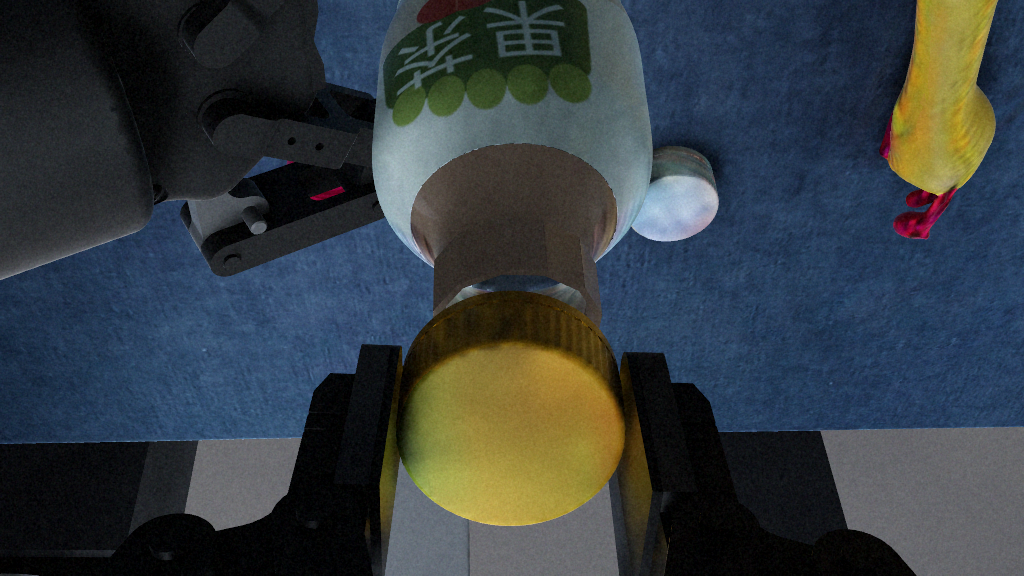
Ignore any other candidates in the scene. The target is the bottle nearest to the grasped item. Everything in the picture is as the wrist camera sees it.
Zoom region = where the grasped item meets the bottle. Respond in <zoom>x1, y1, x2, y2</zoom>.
<zoom>280, 90, 740, 550</zoom>
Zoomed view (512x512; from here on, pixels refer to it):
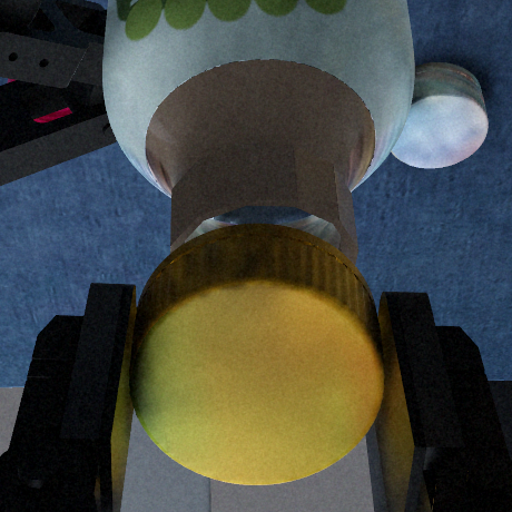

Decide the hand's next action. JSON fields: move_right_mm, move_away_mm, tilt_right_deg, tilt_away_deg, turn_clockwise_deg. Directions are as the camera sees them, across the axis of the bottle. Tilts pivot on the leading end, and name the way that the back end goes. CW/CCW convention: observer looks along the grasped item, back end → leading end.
{"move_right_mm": 1.7, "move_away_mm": 5.8, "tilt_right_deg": 1, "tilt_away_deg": 20, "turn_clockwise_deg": 0}

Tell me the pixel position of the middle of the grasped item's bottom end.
[256, 327]

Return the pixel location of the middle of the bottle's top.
[263, 264]

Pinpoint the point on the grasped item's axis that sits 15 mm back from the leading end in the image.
[257, 382]

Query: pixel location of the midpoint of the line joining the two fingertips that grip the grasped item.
[256, 355]

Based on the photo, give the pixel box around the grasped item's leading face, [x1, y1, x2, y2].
[136, 222, 376, 423]

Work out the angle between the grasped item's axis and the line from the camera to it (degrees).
33 degrees

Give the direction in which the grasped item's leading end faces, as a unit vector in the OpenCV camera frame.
[-0.01, -0.47, 0.88]

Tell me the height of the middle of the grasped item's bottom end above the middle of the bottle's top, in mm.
18 mm
